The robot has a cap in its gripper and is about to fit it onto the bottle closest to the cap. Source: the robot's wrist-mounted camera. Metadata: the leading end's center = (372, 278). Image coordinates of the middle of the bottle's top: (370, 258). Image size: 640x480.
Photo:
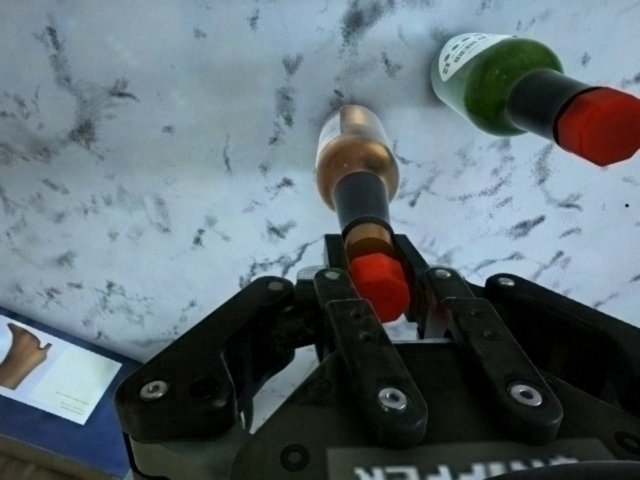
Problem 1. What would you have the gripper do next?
Swing the cap's rear end 6 degrees to the left and 3 degrees nearer to the camera, pivoting on its leading end. Move the cap 2.3 mm nearer to the camera. Then guide it straight on.
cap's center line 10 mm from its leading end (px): (377, 295)
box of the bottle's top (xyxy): [346, 237, 395, 277]
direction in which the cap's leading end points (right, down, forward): [-0.07, -0.54, 0.84]
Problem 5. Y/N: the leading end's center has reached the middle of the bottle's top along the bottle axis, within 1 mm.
no
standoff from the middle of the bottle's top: 10.9 mm
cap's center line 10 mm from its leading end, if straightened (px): (374, 294)
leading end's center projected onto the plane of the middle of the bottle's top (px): (370, 262)
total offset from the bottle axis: 2.3 mm
